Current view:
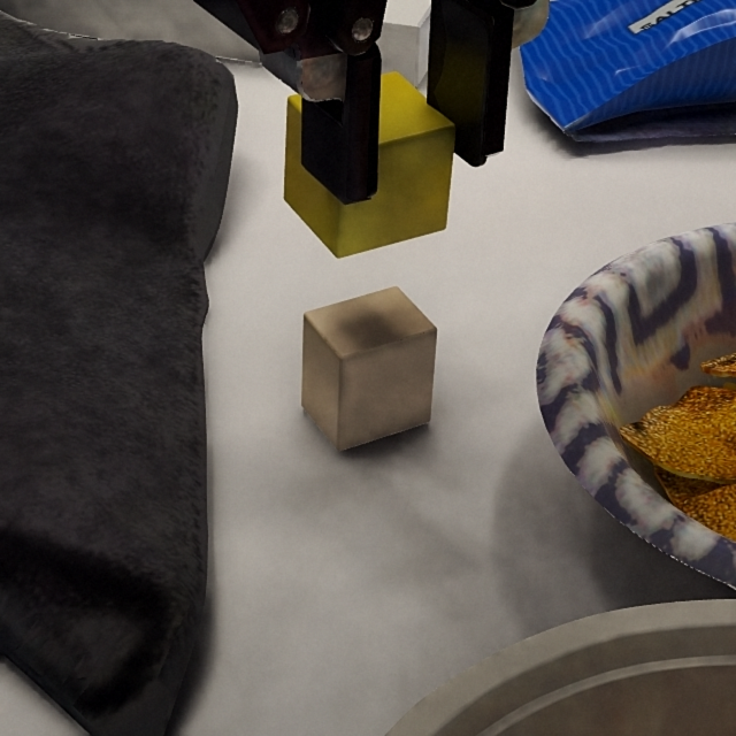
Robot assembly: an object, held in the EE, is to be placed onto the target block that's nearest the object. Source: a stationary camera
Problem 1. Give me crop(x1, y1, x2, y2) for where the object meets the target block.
crop(230, 120, 530, 420)
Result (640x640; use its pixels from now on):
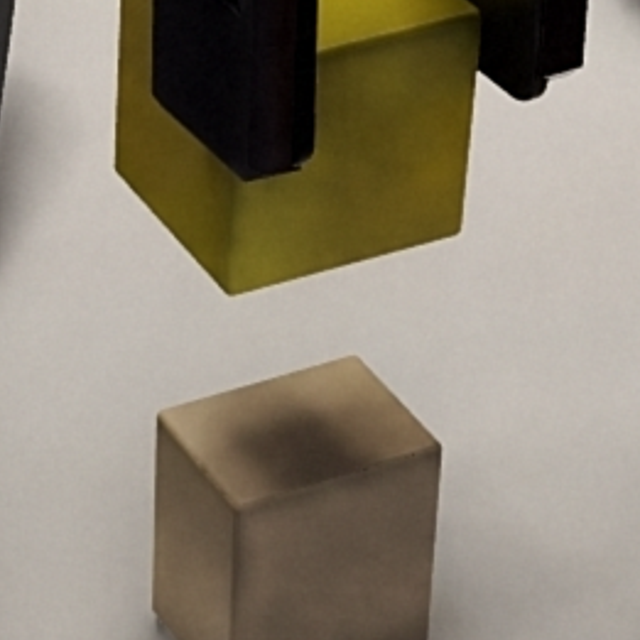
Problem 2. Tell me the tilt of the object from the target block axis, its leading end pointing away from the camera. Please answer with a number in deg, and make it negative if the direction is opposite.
1
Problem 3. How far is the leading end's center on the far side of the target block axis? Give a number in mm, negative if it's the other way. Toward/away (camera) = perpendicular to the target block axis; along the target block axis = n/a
3.5
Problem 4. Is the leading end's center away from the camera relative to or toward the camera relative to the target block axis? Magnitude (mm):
Away, 3.5 mm
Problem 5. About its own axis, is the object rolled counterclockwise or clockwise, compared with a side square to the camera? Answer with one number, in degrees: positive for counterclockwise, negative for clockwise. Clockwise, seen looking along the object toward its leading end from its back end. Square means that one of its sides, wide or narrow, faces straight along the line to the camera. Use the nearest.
29
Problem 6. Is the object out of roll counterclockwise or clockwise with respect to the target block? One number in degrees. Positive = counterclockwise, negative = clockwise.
0
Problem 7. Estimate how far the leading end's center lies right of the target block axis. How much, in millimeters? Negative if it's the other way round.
-1.7
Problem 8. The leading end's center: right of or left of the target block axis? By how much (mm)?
Left, 1.7 mm
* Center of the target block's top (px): (298,426)
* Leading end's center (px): (286,204)
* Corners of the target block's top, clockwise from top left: (151,408), (356,349), (448,444), (237,507)
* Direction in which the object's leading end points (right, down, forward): [-0.03, 0.80, 0.60]
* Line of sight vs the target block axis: 55°
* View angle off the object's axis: 58°
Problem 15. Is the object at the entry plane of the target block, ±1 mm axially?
No
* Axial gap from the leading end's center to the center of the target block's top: 27.8 mm
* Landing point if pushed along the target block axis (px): (283,408)
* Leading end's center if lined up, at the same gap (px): (301,220)
